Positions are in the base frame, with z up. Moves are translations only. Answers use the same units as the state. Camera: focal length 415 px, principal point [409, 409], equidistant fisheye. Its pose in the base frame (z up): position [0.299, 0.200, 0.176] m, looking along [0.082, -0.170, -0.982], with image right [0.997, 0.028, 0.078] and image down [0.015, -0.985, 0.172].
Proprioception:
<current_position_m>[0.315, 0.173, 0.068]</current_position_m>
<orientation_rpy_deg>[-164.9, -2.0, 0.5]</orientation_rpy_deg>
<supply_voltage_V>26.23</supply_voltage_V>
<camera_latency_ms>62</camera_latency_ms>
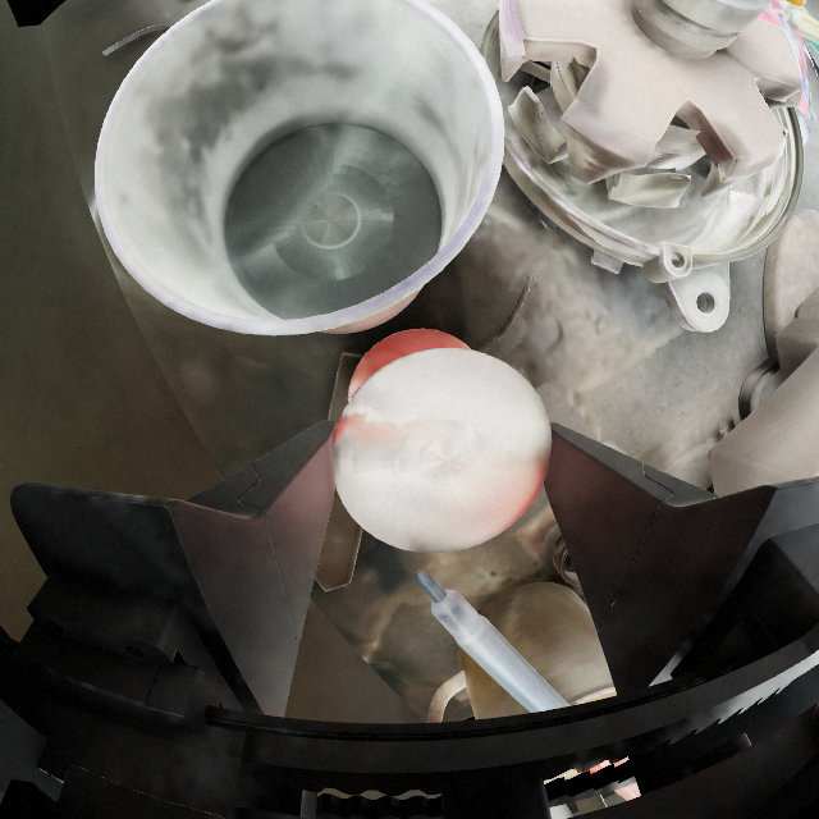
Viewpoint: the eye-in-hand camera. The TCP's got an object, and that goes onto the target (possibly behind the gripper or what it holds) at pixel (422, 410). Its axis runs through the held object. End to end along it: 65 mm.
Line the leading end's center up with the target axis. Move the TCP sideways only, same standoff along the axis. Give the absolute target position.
[0.318, 0.167, 0.068]

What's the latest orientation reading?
[-164.9, -2.0, 0.5]
